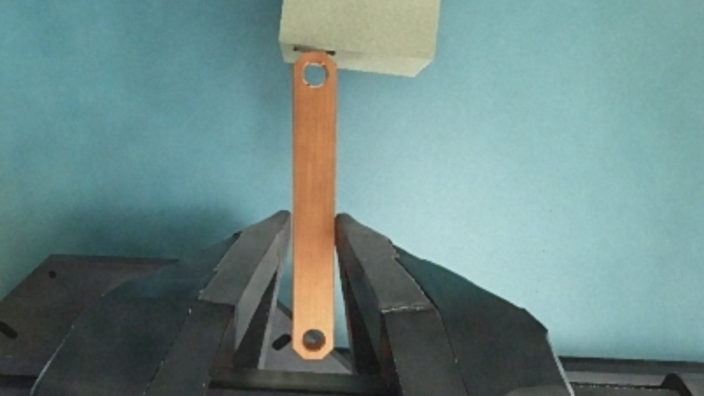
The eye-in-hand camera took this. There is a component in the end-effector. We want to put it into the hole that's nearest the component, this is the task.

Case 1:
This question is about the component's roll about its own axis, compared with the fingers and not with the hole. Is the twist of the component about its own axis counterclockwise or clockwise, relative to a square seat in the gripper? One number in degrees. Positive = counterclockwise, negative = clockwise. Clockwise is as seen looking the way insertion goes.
-3

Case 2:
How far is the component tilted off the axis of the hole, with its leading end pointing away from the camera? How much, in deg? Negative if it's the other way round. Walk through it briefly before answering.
If it were straight, the component would be seen about 77° from end-on
It's seen about 85° from end-on
Its tail end leans 85 - 77 = 8° away from the camera, so its leading end points toward the camera
Answer: -8

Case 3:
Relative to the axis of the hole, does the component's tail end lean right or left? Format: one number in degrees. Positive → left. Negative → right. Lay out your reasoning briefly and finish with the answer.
Leading end at (314, 52)
50 mm back along its center line: (313, 203)
If it were straight, that would be at (297, 206)
The difference has a component of 16.3 px right
At about 3.04 px/mm, that's 16.3 / 3.04 = 5.4 mm
Its tail end leans asin(5.4 / 50) = 6° that way, so its leading end points left
Answer: -6
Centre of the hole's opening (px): (314, 51)
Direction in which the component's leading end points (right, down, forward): [0.01, -0.99, -0.12]
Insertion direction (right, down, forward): [0.11, -0.99, 0.03]
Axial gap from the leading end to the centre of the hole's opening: 2.4 mm
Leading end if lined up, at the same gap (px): (313, 58)
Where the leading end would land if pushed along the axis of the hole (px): (315, 45)
